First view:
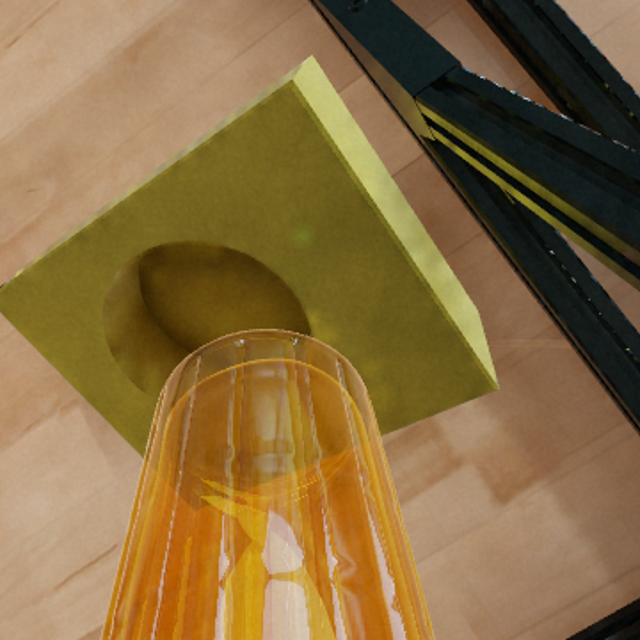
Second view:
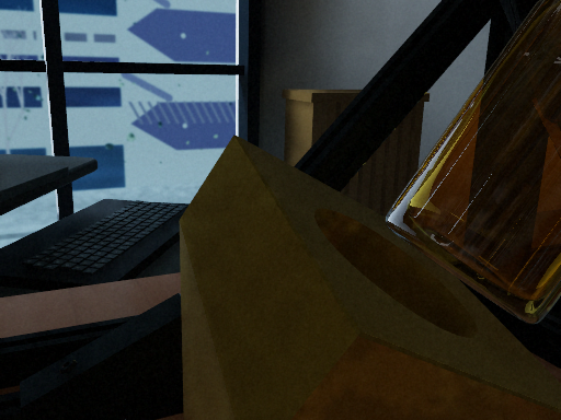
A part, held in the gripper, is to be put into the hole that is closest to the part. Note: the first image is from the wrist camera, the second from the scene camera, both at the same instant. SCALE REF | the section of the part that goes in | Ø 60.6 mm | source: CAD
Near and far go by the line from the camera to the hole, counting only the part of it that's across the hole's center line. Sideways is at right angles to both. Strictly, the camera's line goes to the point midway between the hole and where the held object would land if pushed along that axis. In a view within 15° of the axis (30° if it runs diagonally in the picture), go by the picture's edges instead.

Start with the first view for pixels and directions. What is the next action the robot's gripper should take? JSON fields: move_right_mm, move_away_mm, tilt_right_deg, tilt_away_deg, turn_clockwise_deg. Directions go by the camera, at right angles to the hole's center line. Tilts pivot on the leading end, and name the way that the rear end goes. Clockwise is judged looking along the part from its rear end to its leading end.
{"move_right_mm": -23.1, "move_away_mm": -12.6, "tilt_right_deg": -11, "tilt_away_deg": 4, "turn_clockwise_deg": 0}
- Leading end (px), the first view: [264, 411]
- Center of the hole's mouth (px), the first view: [205, 338]
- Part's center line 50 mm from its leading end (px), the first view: [267, 576]
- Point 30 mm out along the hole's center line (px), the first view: [170, 410]
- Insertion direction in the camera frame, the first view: [0.14, -0.45, 0.88]
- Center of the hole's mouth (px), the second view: [395, 267]
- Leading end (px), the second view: [453, 273]
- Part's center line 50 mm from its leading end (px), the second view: [542, 152]
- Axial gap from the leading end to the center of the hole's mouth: 6.3 mm
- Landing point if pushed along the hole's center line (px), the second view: [442, 287]
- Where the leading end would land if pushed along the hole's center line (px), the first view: [268, 397]
